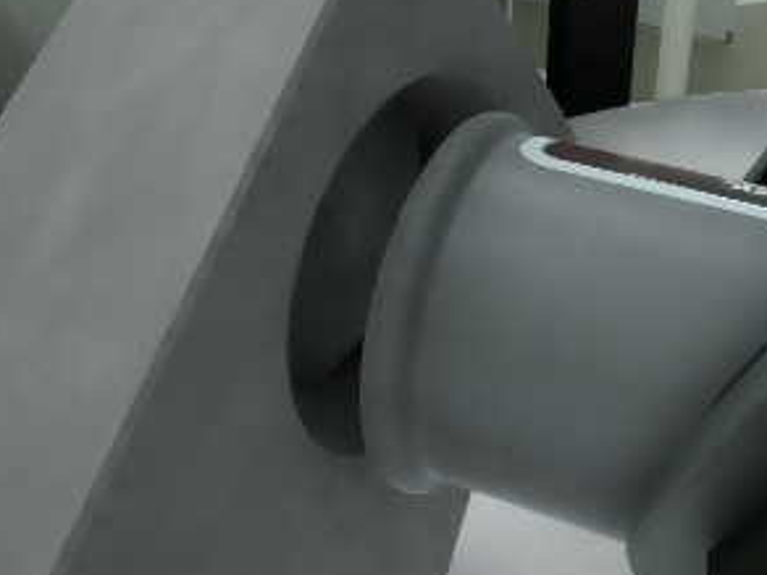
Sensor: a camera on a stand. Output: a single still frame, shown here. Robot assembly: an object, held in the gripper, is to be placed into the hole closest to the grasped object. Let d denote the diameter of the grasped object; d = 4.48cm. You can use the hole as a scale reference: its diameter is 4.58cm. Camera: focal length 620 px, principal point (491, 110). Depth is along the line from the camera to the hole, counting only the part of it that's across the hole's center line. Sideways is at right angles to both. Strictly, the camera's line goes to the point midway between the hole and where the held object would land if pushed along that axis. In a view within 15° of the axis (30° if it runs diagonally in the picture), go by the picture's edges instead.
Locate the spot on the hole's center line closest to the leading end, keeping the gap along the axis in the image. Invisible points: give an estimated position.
(449, 263)
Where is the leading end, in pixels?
(458, 285)
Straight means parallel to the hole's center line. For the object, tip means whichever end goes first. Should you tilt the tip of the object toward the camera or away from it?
away
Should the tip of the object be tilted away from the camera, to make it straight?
Yes
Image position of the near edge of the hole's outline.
(312, 217)
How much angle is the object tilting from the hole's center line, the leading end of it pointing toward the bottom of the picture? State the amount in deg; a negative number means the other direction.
1
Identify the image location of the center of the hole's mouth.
(425, 256)
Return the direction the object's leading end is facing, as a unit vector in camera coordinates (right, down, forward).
[-0.91, -0.16, 0.38]
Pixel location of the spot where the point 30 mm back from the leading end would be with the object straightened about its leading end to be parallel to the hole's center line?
(705, 365)
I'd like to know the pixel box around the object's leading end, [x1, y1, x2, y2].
[350, 111, 524, 478]
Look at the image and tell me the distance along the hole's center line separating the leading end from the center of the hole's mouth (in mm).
3.3 mm
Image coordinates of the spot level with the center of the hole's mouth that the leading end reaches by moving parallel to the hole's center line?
(436, 278)
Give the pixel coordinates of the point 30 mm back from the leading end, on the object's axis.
(707, 360)
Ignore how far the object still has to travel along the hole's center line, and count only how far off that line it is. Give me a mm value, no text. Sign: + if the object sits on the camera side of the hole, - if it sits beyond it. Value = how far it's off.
-4.5
